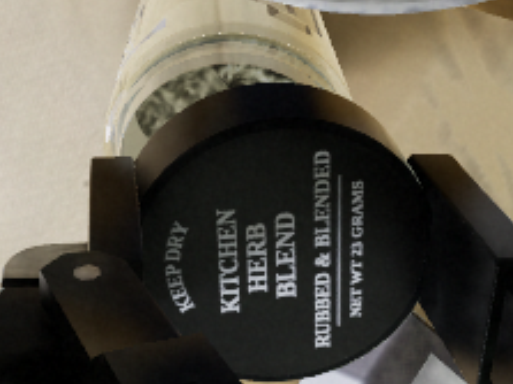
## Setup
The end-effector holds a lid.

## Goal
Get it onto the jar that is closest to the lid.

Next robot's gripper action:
Swing the lid's back end 7° left and 4° toward the camera, pivoting on its leading end. Shift the lid 5.3 mm left and 5.6 mm toward the camera. Then slide it straight on.
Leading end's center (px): (264, 214)
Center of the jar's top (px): (230, 173)
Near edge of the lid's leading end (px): (257, 81)
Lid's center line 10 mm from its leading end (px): (275, 245)
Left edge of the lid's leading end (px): (120, 229)
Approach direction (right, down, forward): [0.15, -0.33, 0.93]
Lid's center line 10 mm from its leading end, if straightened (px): (267, 242)
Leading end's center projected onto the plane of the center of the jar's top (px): (263, 201)
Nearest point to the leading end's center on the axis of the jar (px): (230, 186)
